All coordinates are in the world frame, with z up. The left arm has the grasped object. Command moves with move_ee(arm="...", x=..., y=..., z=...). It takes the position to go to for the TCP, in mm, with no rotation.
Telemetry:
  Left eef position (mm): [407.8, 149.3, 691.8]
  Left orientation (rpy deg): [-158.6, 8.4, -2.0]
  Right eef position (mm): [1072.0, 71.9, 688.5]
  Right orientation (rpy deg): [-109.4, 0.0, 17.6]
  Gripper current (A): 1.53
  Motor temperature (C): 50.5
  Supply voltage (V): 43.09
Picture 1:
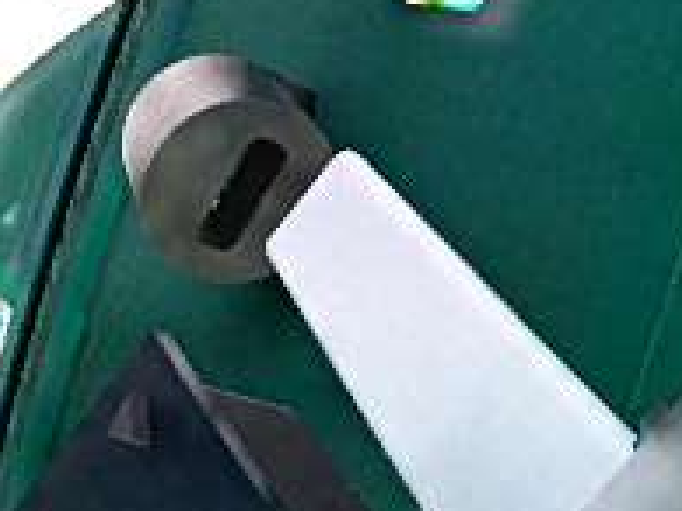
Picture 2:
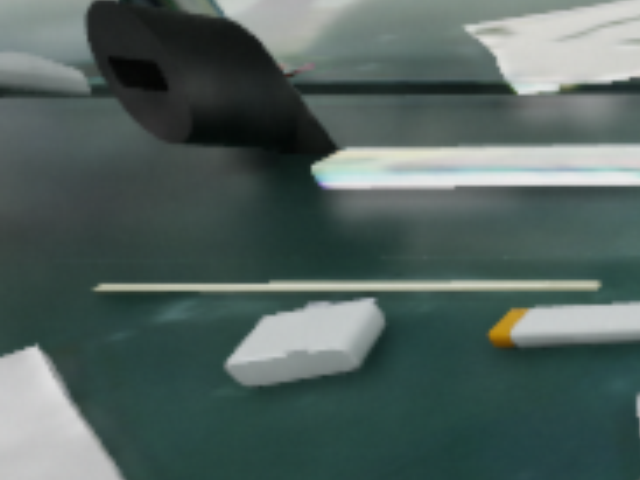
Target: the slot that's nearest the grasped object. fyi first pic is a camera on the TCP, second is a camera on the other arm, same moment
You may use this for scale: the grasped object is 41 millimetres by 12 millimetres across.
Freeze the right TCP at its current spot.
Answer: move_ee(arm="right", x=1072.0, y=71.9, z=688.5)
